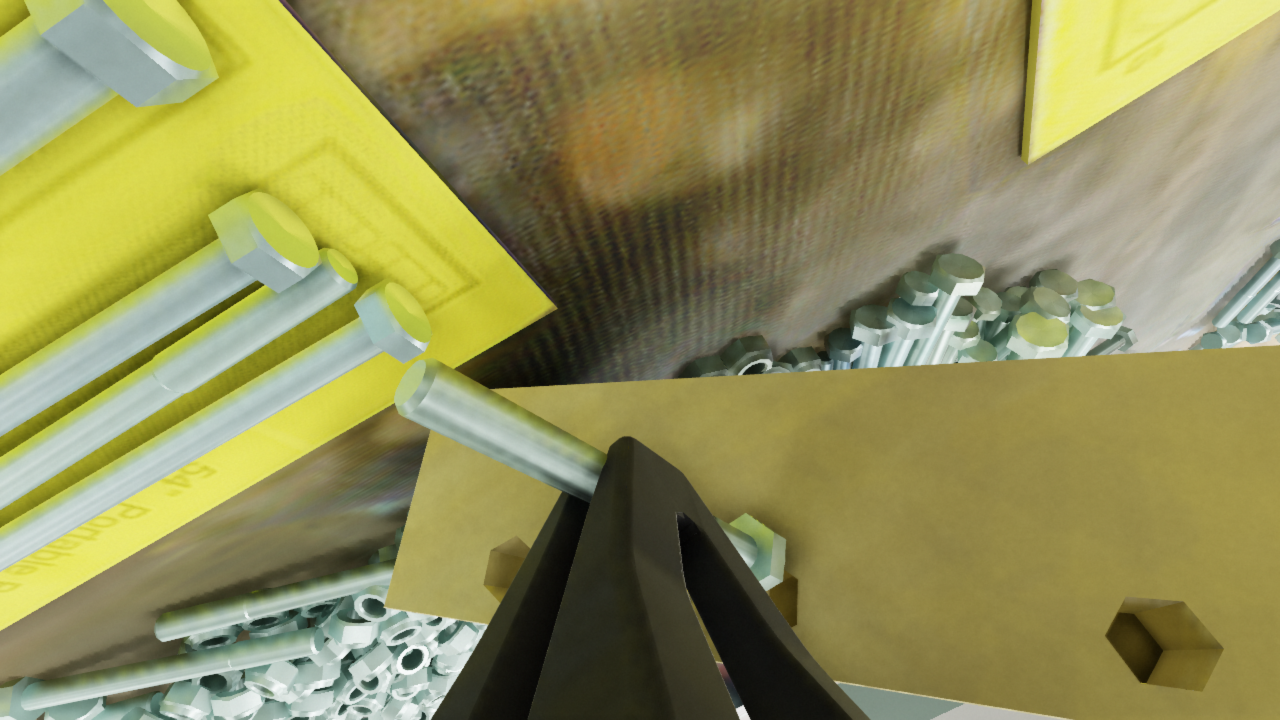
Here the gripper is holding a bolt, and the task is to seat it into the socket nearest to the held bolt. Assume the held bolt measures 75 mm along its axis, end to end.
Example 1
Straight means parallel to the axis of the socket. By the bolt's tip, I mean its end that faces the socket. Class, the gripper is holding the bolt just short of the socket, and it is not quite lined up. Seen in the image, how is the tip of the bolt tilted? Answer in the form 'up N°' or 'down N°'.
down 3°
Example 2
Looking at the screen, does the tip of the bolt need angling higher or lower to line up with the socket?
Higher
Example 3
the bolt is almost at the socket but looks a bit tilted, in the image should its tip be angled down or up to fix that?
its tip should be angled up.
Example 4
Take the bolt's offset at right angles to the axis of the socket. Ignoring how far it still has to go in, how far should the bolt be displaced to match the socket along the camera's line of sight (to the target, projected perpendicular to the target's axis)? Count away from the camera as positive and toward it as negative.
-2.0 mm
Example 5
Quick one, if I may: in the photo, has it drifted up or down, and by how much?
Up, 6.1 mm
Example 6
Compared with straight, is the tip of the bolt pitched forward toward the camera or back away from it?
The tip is pitched forward toward the camera.
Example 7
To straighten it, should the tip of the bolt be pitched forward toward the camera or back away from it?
The tip should be pitched back away from the camera.
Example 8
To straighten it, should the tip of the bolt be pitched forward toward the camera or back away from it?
The tip should be pitched back away from the camera.
